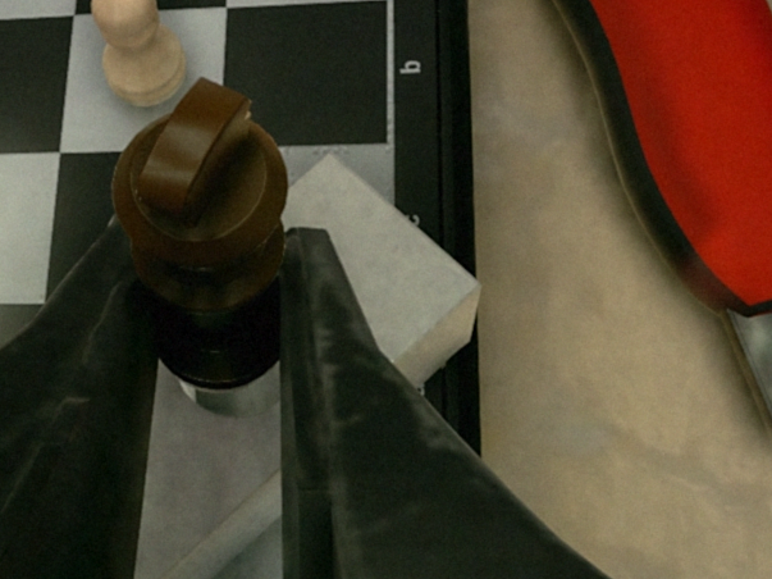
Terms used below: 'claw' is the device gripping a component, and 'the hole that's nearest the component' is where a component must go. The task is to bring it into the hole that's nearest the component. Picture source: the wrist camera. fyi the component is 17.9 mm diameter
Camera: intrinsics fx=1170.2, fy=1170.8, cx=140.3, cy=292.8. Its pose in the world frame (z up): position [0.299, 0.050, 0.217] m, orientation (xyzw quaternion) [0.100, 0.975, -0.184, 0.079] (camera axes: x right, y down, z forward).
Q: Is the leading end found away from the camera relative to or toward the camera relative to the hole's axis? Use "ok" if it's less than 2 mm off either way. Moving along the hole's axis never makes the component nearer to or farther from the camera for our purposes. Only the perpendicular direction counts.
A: Toward
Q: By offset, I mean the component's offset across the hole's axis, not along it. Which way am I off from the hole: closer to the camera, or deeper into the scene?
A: Closer to the camera.
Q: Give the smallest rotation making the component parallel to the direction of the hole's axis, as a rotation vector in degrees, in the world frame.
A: [1, 5, 0]
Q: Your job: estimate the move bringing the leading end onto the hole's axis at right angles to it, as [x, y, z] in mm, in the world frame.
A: [-0.1, -5.2, 0.0]
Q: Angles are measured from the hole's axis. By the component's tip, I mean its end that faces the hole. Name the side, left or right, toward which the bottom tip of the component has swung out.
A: left
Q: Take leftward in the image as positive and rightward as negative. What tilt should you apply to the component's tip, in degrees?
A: -5°
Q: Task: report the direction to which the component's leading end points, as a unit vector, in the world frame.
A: [0.08, -0.01, -1.00]
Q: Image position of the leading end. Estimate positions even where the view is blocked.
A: (220, 331)
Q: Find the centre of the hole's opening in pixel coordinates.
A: (237, 354)
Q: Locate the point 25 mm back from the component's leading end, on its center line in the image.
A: (210, 259)
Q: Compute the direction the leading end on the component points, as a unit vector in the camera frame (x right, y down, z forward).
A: [0.11, 0.35, 0.93]
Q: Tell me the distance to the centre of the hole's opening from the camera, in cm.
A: 18.1 cm
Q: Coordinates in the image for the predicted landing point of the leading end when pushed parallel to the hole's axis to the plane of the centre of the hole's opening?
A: (243, 386)
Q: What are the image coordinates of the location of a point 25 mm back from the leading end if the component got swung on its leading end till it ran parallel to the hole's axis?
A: (191, 260)
